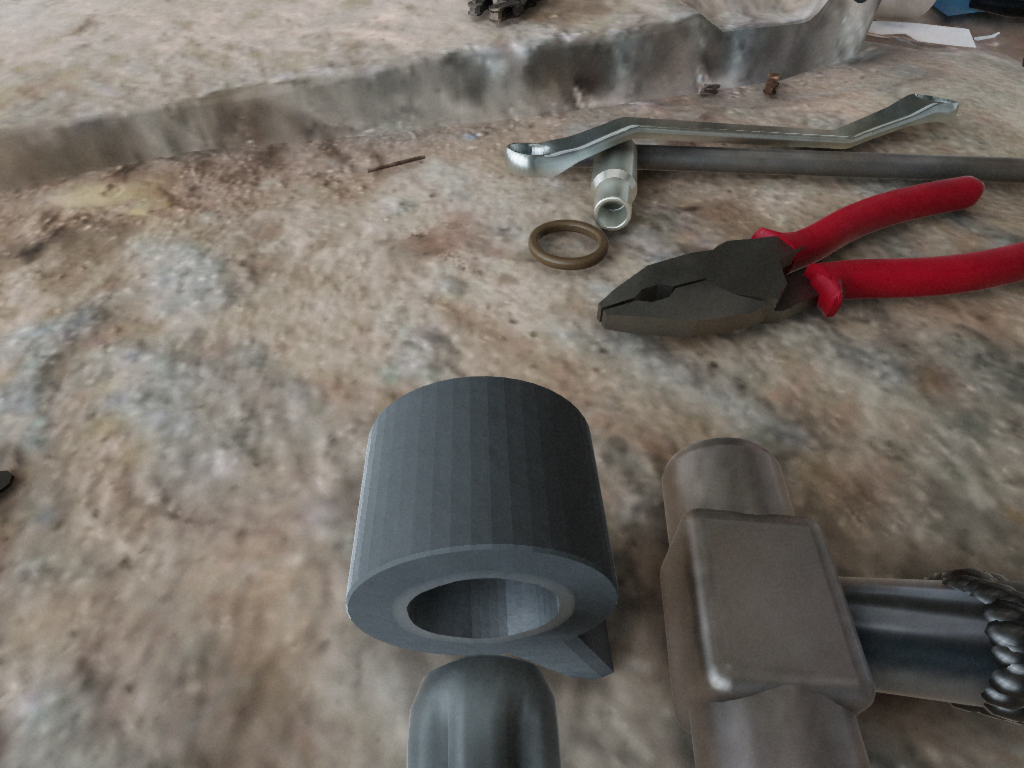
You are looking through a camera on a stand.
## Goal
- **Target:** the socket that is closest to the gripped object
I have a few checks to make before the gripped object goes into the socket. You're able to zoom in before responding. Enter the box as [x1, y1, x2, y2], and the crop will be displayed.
[320, 460, 610, 750]
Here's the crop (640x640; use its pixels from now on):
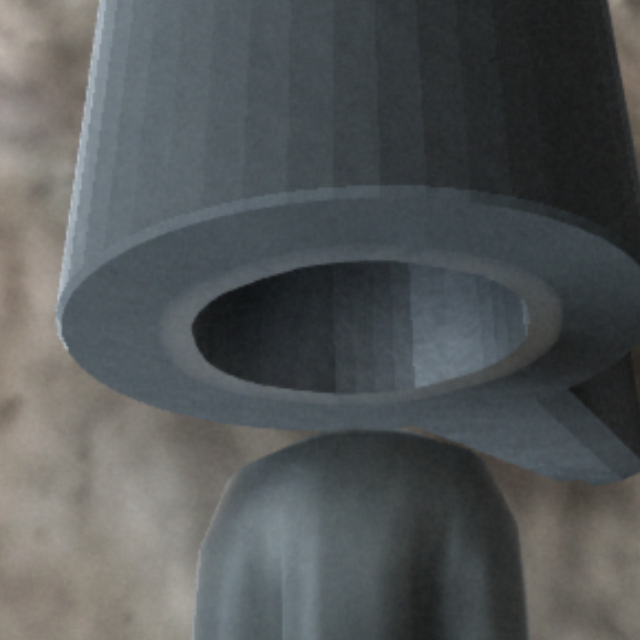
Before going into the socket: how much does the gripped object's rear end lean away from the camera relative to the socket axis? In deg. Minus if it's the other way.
-1
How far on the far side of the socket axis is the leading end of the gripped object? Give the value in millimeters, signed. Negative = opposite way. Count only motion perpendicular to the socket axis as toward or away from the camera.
-3
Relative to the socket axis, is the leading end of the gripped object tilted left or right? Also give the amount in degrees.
Left, 1°
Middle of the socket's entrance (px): [362, 333]
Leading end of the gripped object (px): [357, 452]
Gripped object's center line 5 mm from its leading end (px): [360, 532]
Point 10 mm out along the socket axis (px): [365, 476]
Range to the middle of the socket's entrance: 10.4 cm
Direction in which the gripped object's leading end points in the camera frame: [-0.07, -0.72, 0.69]
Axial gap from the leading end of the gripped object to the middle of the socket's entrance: 9 mm
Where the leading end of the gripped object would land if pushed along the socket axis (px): [355, 320]
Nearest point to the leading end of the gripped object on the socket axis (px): [365, 464]
